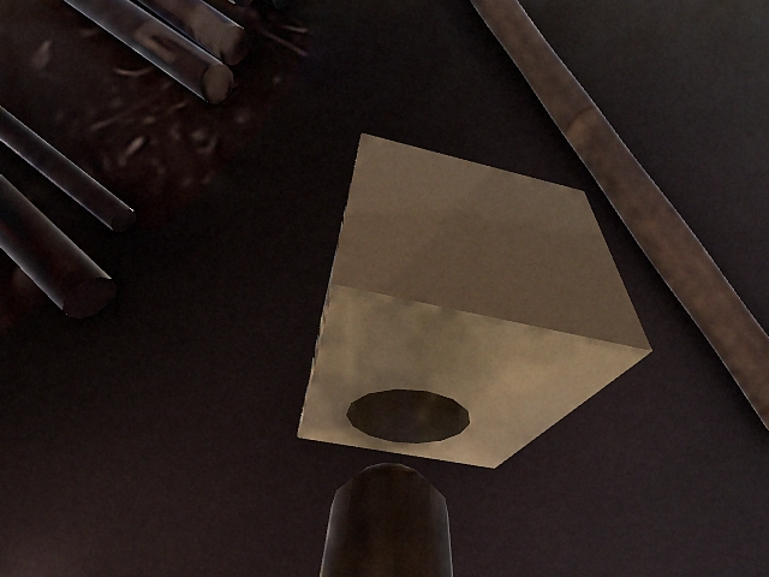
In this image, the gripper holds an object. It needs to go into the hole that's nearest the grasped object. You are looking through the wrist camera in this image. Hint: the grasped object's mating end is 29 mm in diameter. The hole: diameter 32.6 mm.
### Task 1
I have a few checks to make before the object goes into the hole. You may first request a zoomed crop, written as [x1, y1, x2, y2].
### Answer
[330, 347, 560, 577]
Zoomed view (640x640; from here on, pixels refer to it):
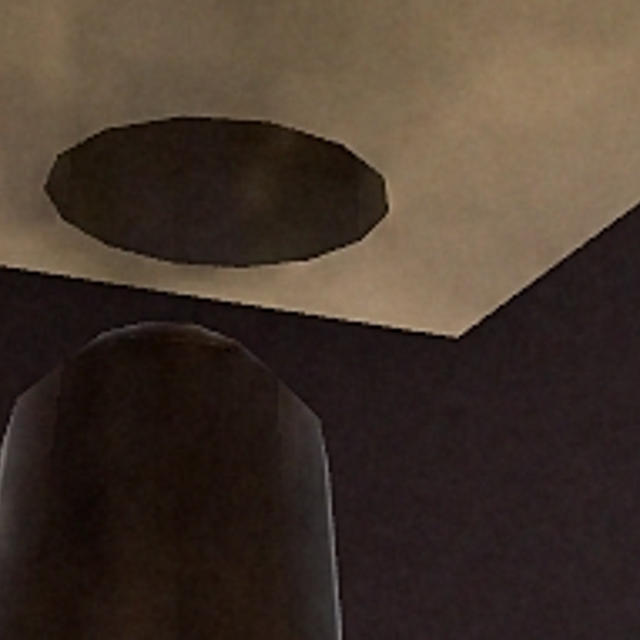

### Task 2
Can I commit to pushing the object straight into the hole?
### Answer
Not yet. Tilt the object's tail end 21 degrees to the far side, pivoting on its leading end. Shift the object 3.8 mm right and 11.0 mm to the near side. Then push it straight in.

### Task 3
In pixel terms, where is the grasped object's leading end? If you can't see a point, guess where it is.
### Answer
(167, 395)

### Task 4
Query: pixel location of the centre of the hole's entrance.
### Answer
(215, 200)

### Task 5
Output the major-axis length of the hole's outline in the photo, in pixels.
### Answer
344

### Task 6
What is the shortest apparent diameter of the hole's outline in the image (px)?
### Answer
148

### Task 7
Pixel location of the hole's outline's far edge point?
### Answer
(210, 267)

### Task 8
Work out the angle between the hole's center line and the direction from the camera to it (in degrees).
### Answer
65

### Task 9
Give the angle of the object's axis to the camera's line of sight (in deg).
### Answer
53

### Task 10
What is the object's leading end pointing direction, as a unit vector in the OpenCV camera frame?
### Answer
[0.05, -0.46, 0.89]

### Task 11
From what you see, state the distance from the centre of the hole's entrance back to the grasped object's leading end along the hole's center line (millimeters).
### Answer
14.4

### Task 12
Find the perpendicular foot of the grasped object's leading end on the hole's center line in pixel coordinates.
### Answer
(211, 359)

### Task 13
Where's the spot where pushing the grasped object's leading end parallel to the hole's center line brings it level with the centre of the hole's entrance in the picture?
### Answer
(174, 244)

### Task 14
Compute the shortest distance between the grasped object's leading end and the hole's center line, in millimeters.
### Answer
11.6
